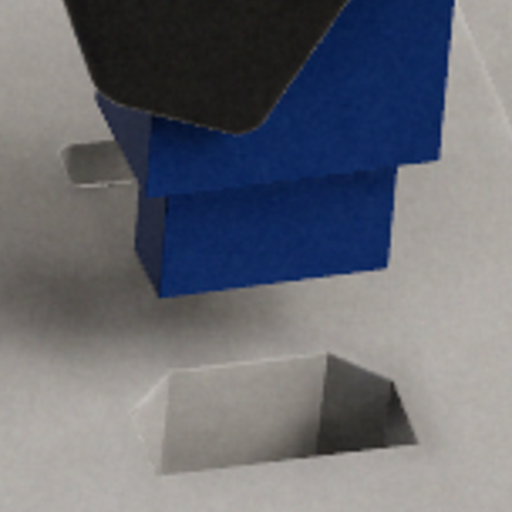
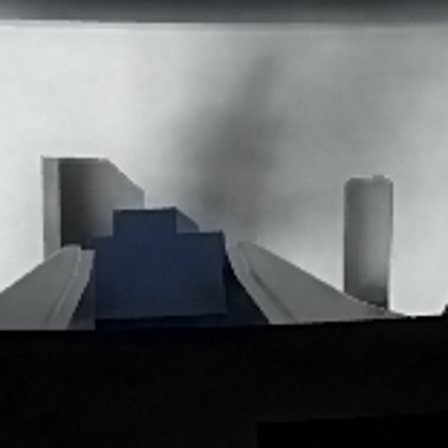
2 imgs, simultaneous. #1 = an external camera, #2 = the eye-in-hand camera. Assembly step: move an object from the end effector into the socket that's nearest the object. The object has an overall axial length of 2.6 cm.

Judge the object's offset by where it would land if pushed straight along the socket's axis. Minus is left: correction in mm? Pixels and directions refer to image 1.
2.0 mm

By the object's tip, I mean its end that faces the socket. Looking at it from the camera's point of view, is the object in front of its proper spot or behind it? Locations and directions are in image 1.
behind

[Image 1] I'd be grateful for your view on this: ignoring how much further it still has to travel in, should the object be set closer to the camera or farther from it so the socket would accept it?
closer

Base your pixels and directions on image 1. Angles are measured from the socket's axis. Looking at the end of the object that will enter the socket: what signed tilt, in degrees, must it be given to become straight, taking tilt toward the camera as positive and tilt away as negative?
-6°

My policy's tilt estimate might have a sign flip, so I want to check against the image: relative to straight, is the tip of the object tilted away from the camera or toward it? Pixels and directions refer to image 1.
The tip is tilted toward the camera.

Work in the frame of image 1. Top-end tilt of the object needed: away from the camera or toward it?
The top end needs tilting 6° toward the camera.
